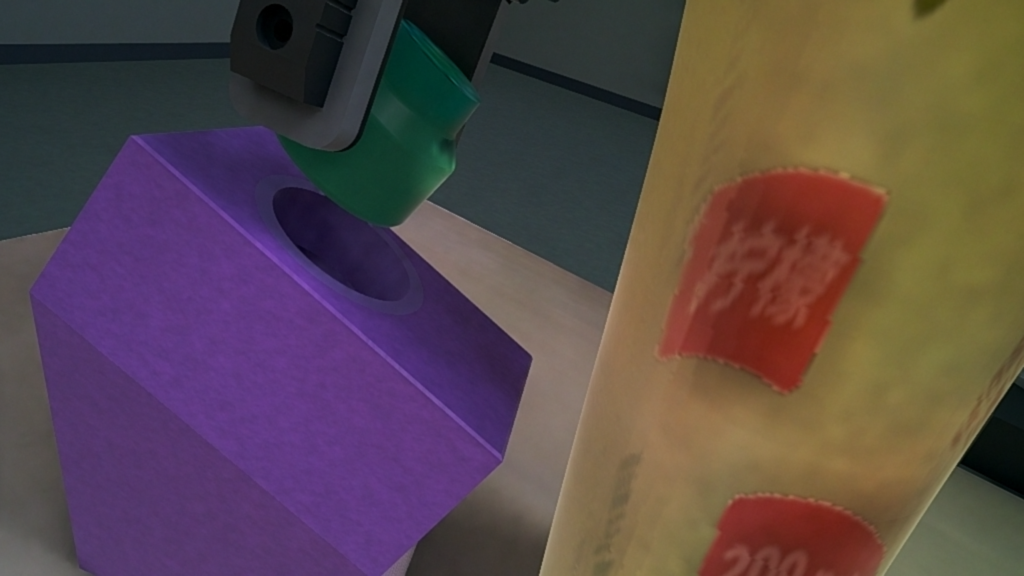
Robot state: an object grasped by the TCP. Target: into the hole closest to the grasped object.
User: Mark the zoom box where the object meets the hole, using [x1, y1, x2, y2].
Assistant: [50, 0, 510, 460]
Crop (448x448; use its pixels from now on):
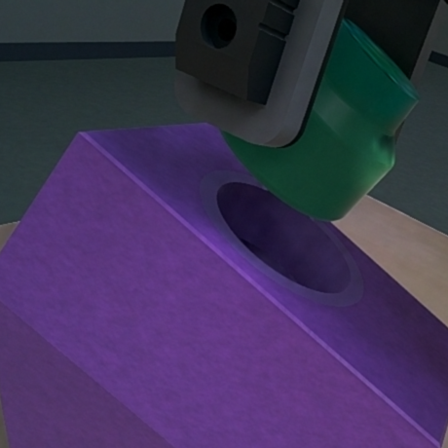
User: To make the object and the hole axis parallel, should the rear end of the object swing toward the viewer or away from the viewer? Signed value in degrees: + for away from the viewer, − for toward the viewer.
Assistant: 1
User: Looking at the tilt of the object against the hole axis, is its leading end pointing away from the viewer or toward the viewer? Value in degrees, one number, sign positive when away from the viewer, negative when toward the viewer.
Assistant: 1
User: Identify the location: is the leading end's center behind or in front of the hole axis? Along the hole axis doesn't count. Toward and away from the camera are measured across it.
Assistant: in front
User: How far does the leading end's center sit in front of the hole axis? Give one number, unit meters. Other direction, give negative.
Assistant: 0.0076
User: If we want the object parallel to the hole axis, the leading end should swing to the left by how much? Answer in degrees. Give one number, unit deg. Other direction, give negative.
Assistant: -5
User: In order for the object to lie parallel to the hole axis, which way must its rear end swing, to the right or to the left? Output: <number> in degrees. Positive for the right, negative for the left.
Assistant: -5
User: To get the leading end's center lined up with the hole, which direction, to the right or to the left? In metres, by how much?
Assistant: right, 0.0099 m
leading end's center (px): [282, 163]
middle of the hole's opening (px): [287, 236]
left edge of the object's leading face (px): [218, 103]
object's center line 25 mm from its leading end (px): [369, 71]
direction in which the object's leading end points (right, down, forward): [-0.72, 0.63, 0.29]
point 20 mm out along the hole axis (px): [343, 168]
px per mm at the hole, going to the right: 4.7
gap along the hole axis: 0.0151 m
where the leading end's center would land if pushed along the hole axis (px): [239, 218]
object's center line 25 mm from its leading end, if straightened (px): [361, 62]
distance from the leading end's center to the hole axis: 0.0125 m
